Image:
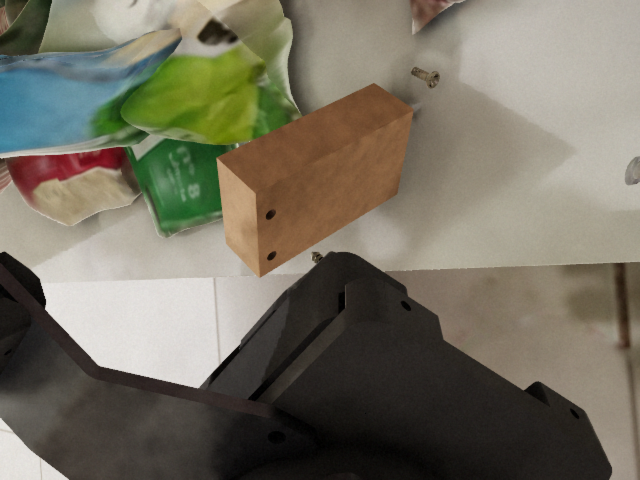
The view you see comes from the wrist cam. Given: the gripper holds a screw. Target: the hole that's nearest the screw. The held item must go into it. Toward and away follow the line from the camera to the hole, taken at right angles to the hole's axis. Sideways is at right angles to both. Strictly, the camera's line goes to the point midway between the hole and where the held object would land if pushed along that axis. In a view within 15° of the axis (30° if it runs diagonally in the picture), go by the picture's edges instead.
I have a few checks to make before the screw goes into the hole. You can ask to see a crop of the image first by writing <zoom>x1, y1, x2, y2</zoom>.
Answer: <zoom>250, 200, 350, 300</zoom>
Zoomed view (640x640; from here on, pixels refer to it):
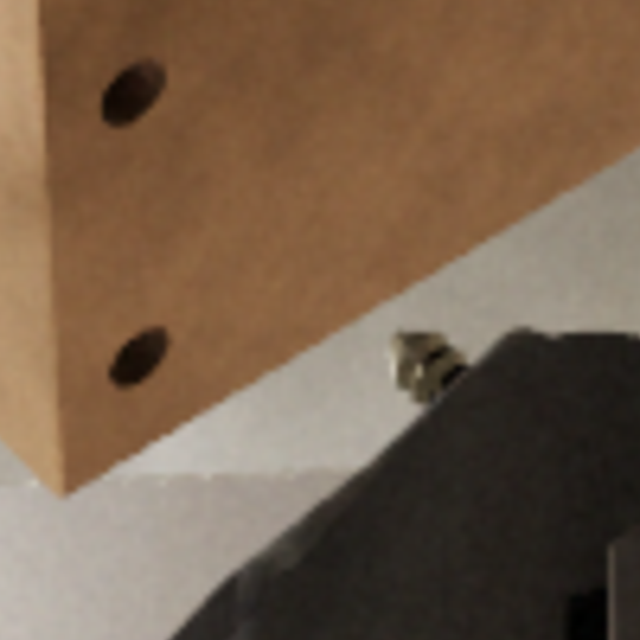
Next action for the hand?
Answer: Tilt the screw's tail end 3° closer to the camera, pivoting on its leading end. Shift the screw 4.0 mm closer to the camera. Then guide it straight in.
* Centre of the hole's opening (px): (133, 93)
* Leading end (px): (397, 339)
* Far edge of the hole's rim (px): (150, 109)
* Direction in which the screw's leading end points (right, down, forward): [-0.68, -0.59, 0.43]
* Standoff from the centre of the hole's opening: 22.4 mm
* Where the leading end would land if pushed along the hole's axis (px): (159, 119)
